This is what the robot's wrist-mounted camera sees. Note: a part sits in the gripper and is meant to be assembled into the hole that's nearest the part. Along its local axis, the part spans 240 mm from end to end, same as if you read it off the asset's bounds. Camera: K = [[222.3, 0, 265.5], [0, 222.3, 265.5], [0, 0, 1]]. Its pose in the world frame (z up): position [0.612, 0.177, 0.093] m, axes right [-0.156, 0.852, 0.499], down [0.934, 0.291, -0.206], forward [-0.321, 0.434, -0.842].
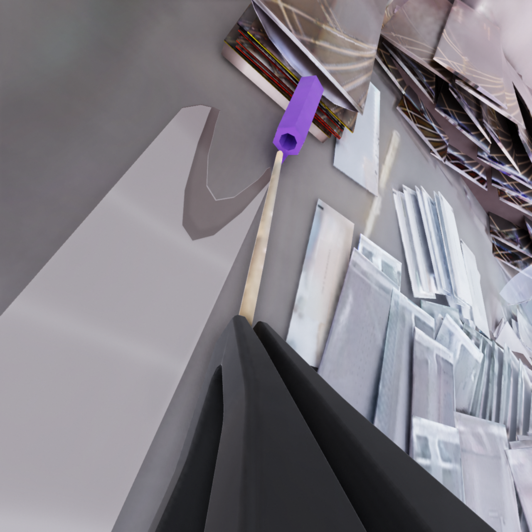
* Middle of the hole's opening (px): [288, 142]
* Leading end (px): [280, 152]
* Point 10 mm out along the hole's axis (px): [282, 156]
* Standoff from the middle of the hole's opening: 3 mm
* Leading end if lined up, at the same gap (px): [286, 145]
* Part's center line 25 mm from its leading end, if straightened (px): [264, 189]
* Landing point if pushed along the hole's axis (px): [281, 148]
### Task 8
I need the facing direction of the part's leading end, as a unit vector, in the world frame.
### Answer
[-1.00, 0.06, -0.08]
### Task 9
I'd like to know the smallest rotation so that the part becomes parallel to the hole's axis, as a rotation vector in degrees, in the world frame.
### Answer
[1, 4, -7]
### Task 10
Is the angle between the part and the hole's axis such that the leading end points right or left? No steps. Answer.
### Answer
Left
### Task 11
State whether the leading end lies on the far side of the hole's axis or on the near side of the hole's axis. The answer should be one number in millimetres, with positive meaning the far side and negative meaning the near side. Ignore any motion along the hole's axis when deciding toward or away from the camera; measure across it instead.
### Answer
+5
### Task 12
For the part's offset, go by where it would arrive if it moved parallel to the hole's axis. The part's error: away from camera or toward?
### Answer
Away from the camera.
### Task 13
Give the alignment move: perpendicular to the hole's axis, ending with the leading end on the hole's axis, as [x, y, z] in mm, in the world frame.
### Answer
[0.0, 0.2, 5.0]
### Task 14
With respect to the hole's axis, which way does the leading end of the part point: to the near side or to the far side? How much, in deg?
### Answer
2° to the far side
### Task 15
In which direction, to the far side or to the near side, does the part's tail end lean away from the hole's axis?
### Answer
Near side
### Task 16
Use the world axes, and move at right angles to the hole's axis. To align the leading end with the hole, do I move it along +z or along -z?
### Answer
+z
